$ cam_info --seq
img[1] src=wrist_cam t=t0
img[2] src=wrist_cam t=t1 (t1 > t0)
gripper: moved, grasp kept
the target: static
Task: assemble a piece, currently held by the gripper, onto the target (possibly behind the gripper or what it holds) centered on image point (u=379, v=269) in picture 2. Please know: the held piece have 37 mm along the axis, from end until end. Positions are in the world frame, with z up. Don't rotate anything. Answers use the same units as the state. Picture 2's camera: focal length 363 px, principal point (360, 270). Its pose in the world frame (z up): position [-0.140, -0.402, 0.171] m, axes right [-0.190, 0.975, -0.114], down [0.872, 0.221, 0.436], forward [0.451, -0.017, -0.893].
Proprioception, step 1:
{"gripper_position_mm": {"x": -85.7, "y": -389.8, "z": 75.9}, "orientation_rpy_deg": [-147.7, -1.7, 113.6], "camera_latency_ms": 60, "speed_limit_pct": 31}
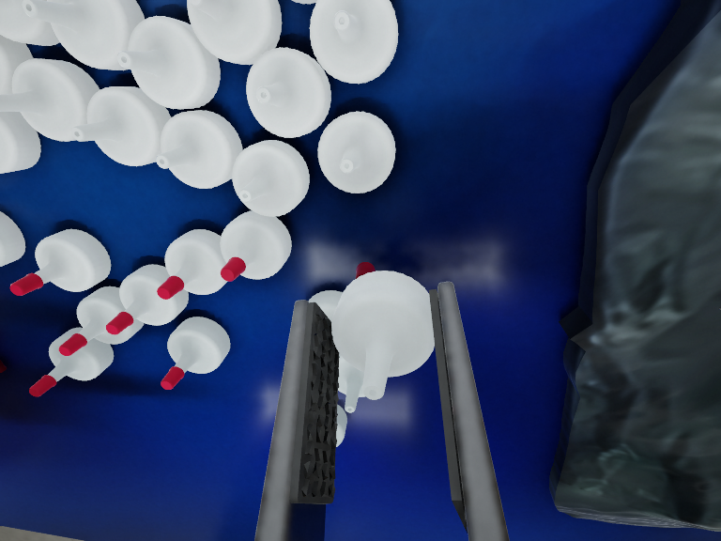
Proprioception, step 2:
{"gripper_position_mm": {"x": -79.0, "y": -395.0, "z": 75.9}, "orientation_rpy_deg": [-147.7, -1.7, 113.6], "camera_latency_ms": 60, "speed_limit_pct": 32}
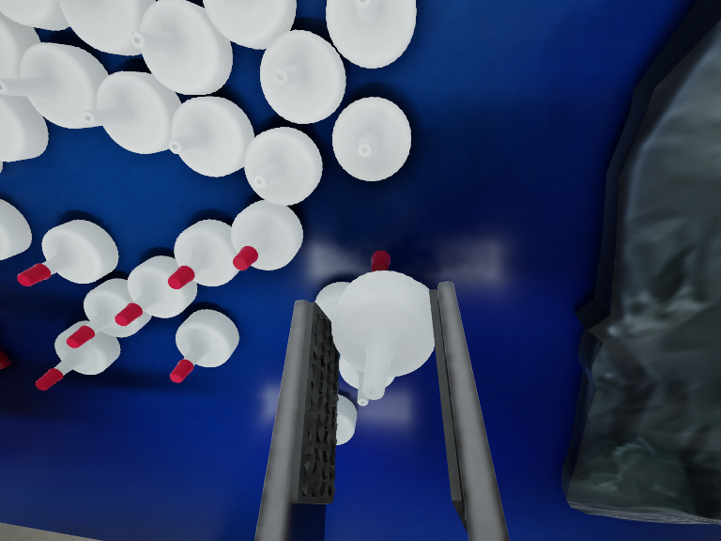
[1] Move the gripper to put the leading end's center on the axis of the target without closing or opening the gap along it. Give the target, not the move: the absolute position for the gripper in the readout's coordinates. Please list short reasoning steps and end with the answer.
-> Now at {"x": -79.0, "y": -395.0, "z": 75.9}
Move by {"x": -3.2, "y": -4.9, "z": 0.0}
x: -79.0 - 3.2 = -82.2
y: -395.0 - 4.9 = -399.9
z: 75.9 + 0.0 = 75.9
Final answer: {"x": -82.2, "y": -399.9, "z": 75.9}
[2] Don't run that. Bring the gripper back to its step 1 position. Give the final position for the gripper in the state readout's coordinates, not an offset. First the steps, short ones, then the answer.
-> Now at {"x": -79.0, "y": -395.0, "z": 75.9}
Move by {"x": -6.7, "y": 5.2, "z": 0.0}
x: -79.0 - 6.7 = -85.7
y: -395.0 + 5.2 = -389.8
z: 75.9 + 0.0 = 75.9
Final answer: {"x": -85.7, "y": -389.8, "z": 75.9}
